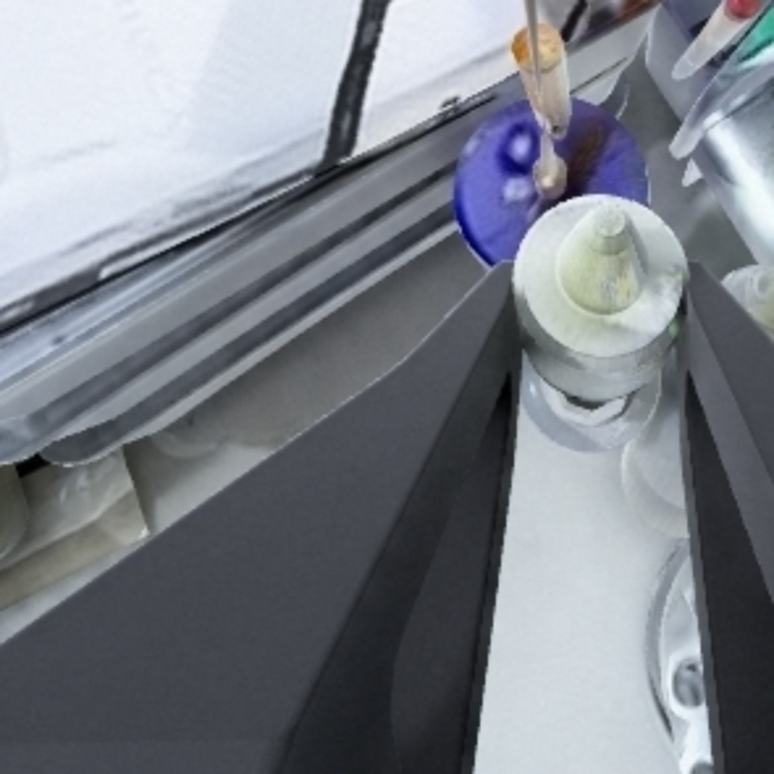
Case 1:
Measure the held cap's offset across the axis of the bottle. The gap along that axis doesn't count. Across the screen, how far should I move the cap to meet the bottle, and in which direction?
2 mm to the left

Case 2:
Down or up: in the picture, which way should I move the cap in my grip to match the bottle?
down

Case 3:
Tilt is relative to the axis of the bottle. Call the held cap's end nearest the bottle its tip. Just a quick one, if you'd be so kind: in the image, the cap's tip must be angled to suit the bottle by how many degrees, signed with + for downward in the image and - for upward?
-15°
